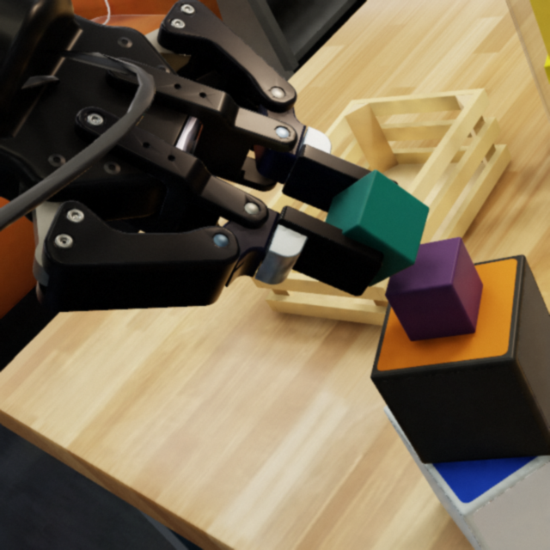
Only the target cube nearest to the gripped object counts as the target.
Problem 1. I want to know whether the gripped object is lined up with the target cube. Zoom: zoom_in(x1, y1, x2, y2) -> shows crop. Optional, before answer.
zoom_in(300, 130, 510, 340)
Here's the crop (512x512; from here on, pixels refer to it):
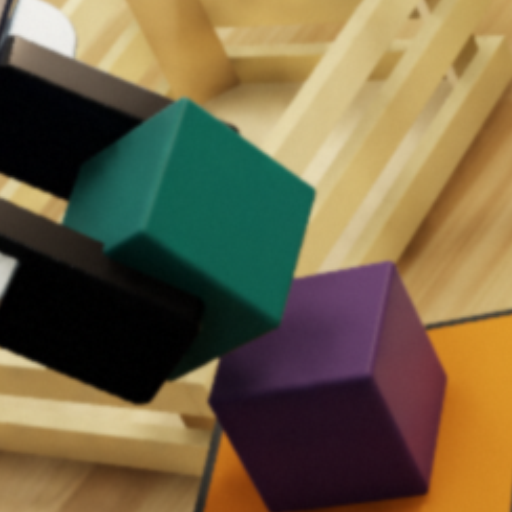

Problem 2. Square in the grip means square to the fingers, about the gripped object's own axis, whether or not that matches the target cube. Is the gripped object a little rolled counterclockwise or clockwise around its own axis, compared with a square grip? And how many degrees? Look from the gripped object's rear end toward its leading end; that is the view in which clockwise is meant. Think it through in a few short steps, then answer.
Across its leading end, its midline runs from [224, 358] to [263, 221]
Square in the fingers, that would run from [230, 355] to [257, 225]
So it's rolled about 7° clockwise
So: 7° clockwise

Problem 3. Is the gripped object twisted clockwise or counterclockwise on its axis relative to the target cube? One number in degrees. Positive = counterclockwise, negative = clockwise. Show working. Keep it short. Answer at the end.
Across its leading end, its midline runs from [224, 358] to [263, 221]
Matched to the target cube, that would run from [232, 353] to [254, 226]
So it's rolled about 9° clockwise
So: -9

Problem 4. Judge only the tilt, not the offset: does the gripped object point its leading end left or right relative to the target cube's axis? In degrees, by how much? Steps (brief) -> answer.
Leading end at [244, 288]
20 mm back along its center line: [136, 215]
If it were straight, that would be at [189, 184]
The difference has a component of 61.5 px left
At about 7.23 px/mm, that's 61.5 / 7.23 = 8.5 mm
Its rear end leans asin(8.5 / 20) = 25° that way, so its leading end points right
So: 25° right

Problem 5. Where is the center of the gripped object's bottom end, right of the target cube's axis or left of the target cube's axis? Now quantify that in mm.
4.4 mm left

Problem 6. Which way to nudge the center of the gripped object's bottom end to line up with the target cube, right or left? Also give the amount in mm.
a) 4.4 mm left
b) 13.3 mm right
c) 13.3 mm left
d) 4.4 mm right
d

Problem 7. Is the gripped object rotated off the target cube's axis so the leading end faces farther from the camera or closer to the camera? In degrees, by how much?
8° closer

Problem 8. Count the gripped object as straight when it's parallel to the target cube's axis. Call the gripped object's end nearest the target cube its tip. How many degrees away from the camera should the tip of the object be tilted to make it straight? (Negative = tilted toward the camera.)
8°

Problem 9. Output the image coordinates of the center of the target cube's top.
[299, 328]

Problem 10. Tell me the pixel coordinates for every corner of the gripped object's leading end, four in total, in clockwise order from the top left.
[209, 252], [320, 188], [282, 329], [169, 386]

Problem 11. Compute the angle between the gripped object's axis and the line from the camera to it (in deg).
65

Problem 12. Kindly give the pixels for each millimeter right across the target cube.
7.0

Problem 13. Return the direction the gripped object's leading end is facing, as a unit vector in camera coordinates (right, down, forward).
[0.80, 0.51, 0.32]

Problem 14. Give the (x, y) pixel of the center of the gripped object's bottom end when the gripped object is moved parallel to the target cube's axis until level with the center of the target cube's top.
[271, 340]
